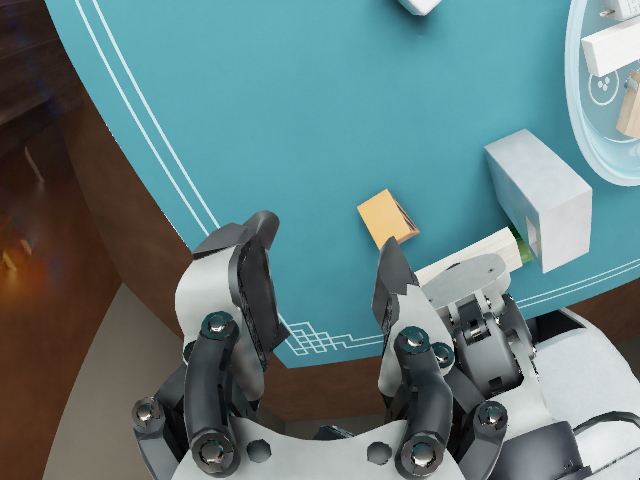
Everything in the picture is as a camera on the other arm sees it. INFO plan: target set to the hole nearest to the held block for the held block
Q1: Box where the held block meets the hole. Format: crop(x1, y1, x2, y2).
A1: crop(480, 190, 580, 290)
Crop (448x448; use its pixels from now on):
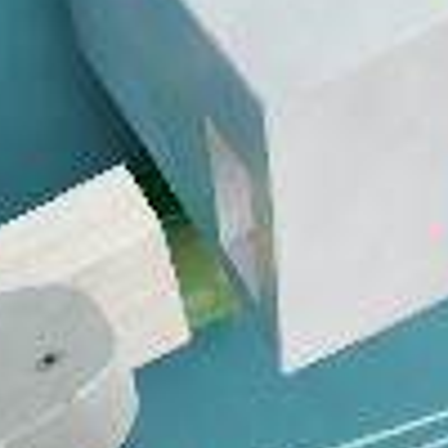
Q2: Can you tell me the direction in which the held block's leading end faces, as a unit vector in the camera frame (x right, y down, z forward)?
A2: [0.81, -0.44, -0.40]
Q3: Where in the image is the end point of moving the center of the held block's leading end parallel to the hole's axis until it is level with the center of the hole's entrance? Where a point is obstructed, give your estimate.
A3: (238, 217)
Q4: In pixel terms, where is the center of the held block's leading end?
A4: (159, 253)
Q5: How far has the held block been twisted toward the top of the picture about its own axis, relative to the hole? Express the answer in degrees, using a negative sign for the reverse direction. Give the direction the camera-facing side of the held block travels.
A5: -0.3
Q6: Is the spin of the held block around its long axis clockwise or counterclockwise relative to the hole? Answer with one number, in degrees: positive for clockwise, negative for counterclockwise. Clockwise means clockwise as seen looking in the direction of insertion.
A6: 0.3
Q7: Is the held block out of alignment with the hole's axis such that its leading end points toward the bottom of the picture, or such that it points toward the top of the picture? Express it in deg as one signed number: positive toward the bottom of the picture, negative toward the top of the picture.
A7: -3.1
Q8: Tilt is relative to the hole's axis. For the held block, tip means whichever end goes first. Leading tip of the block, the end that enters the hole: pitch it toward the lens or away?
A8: Away
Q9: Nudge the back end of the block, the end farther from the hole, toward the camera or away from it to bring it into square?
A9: Toward the camera
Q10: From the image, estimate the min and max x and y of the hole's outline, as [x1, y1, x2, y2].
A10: [204, 112, 259, 306]
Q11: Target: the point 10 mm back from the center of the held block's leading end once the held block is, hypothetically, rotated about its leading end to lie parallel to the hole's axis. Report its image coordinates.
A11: (104, 278)
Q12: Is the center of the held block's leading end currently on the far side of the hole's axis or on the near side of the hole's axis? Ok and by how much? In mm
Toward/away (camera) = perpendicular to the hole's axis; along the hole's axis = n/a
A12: Can't tell exactly from this view: probably between 5.0 mm to the near side and 8.0 mm to the far side. A closer look or another angle would help.
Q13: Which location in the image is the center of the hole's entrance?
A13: (233, 211)
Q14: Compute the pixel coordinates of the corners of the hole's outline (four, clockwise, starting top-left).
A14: (204, 112), (248, 176), (259, 306), (220, 242)
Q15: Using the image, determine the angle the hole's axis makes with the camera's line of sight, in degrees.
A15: 75.6
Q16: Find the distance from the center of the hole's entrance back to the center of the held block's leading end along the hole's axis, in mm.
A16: 14.6
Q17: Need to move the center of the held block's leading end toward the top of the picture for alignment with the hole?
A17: Yes
